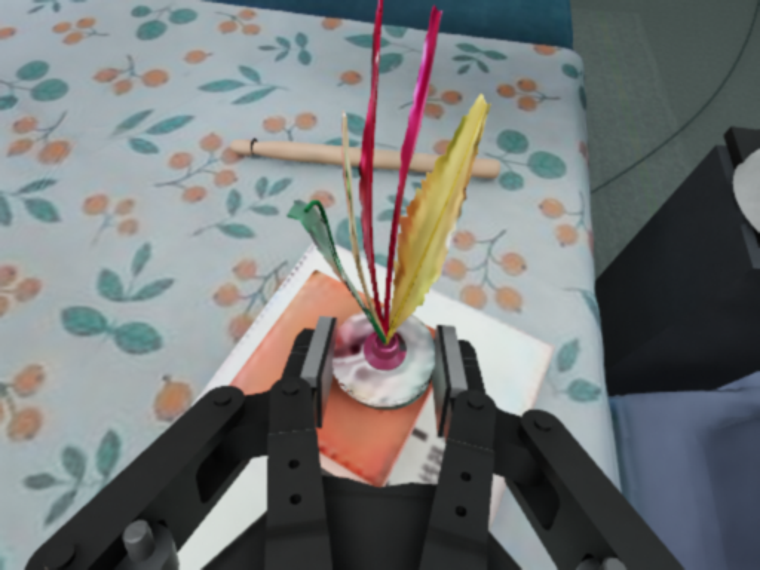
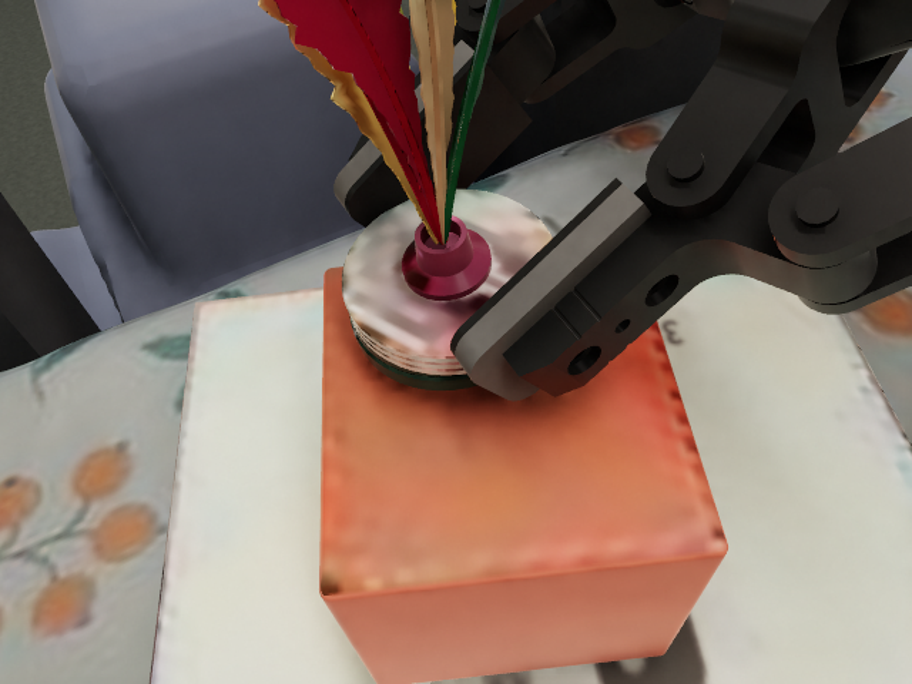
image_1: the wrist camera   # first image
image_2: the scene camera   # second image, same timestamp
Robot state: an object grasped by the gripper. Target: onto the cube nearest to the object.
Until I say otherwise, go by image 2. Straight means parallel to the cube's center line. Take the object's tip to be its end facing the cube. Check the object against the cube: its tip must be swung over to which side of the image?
Left

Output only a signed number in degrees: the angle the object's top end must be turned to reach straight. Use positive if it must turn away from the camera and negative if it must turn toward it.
2

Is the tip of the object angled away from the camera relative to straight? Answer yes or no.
yes

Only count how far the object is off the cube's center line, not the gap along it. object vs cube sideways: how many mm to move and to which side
7.8 mm, right

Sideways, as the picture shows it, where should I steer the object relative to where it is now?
Further right

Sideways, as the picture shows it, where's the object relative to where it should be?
Too far left

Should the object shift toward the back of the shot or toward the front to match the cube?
Toward the front

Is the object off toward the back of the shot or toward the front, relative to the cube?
Toward the back
